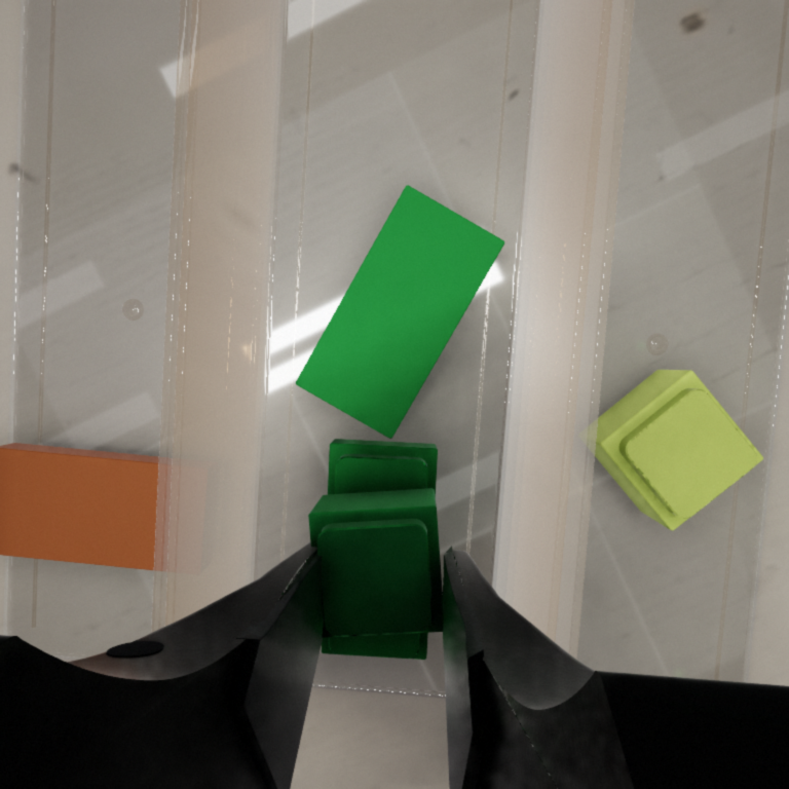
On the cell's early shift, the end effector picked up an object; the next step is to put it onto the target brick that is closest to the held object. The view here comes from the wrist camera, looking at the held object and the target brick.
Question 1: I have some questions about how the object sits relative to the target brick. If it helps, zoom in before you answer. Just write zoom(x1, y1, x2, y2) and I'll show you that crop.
zoom(120, 290, 570, 740)
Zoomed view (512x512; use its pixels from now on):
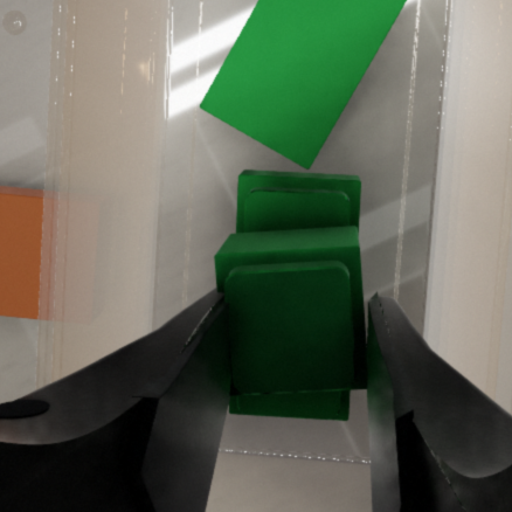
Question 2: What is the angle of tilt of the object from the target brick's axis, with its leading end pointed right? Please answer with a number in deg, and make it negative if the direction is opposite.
1.2
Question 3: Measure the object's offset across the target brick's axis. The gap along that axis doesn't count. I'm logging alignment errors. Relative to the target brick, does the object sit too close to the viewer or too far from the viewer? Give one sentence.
It sits too close to the viewer.
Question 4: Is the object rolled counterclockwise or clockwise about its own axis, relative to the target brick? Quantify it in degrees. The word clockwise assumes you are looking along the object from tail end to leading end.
6.9° counterclockwise
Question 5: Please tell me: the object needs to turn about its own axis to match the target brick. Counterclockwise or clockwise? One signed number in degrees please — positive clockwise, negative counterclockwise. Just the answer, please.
6.9
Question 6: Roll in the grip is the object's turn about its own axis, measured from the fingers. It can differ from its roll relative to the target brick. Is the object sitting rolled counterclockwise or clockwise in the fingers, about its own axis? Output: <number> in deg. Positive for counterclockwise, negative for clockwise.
6.3
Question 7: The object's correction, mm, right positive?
-0.7 mm
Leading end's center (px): (297, 292)
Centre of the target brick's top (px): (292, 306)
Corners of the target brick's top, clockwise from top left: (244, 188), (351, 193), (340, 422), (235, 415)
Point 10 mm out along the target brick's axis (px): (290, 322)
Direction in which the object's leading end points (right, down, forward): [0.04, -0.06, 1.00]
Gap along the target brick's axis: 0.13 cm
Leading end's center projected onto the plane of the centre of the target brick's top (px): (297, 290)
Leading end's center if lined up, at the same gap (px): (292, 308)
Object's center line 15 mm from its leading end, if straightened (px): (294, 315)
